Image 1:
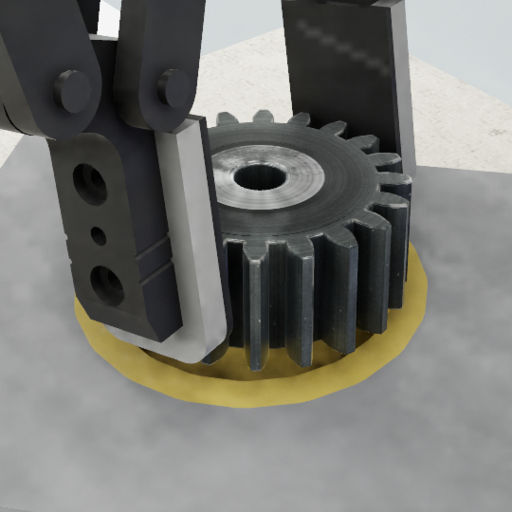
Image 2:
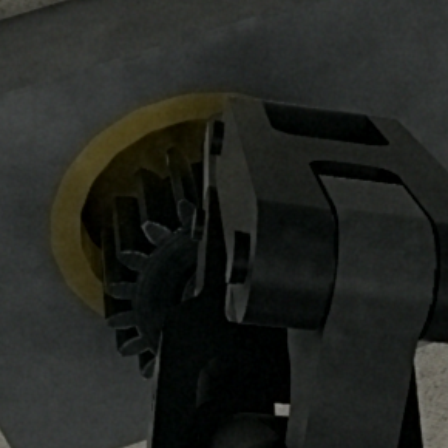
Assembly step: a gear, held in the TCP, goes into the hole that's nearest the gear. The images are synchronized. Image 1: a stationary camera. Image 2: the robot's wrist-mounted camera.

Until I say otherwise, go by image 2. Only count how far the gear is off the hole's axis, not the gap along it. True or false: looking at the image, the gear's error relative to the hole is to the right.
True

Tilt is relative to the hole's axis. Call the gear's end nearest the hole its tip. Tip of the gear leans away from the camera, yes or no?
Yes

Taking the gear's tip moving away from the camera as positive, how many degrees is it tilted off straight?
4.0°

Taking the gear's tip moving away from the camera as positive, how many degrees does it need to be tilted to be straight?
-4.0°

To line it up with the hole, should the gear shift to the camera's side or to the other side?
the camera's side
